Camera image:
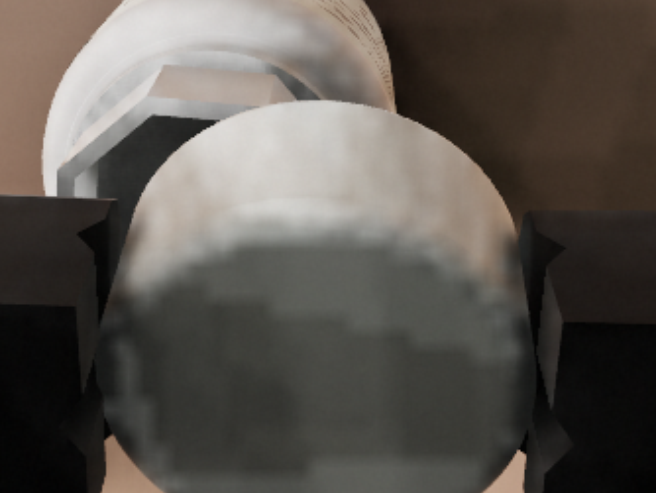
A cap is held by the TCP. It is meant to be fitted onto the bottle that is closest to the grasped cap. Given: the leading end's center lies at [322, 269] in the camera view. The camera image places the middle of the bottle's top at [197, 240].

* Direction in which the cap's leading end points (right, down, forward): [0.08, -0.50, 0.86]
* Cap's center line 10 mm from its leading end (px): [315, 355]

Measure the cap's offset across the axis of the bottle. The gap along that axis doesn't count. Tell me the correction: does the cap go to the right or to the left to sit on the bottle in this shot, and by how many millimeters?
To the left, 9.8 millimeters

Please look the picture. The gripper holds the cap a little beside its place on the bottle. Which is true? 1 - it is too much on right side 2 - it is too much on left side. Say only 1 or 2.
1
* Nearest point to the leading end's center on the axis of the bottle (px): [191, 259]
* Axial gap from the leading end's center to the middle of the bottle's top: 4.1 mm

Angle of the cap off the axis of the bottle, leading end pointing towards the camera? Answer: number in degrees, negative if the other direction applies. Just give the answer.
14

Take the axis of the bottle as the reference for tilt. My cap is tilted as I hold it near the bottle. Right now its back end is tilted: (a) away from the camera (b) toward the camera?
a
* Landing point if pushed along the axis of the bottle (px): [323, 249]
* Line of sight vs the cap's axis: 36 deg
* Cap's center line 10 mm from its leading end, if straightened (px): [318, 325]
